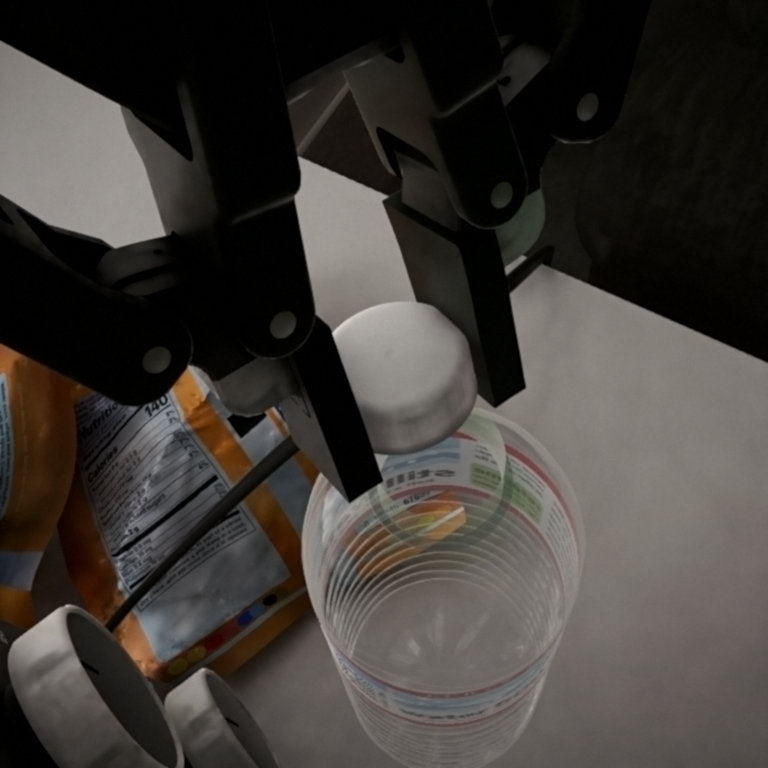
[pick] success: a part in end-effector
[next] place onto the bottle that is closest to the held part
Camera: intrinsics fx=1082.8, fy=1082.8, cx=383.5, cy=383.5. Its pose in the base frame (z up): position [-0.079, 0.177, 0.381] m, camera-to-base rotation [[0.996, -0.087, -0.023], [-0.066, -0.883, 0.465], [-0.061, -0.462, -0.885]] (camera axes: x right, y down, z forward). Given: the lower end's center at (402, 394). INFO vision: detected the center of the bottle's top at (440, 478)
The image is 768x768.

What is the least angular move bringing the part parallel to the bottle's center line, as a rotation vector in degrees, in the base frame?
[13, 7, 0]
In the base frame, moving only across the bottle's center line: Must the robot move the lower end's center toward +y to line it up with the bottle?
No
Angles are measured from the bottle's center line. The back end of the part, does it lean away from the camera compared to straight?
Yes
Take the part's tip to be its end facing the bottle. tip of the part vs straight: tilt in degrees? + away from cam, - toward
-13°
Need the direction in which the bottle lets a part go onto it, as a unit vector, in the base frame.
[0.00, 0.00, -1.00]
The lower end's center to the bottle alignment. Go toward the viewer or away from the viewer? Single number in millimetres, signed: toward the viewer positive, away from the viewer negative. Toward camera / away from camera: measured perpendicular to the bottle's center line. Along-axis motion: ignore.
9.8
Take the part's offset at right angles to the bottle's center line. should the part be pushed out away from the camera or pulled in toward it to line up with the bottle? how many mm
pulled in toward the camera, 9.8 mm
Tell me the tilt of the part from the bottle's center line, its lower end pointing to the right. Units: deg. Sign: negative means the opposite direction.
7
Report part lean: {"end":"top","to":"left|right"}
{"end":"top","to":"left"}
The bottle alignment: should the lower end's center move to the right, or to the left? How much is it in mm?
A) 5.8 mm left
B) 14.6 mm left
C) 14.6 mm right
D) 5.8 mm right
D
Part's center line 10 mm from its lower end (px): (392, 357)
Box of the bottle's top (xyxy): [367, 413, 513, 548]
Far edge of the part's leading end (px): (401, 339)
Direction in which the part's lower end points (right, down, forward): [0.19, 0.64, 0.74]
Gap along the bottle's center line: 17.0 mm
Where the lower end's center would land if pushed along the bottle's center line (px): (406, 434)
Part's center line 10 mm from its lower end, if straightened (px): (399, 368)
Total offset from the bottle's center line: 11.4 mm
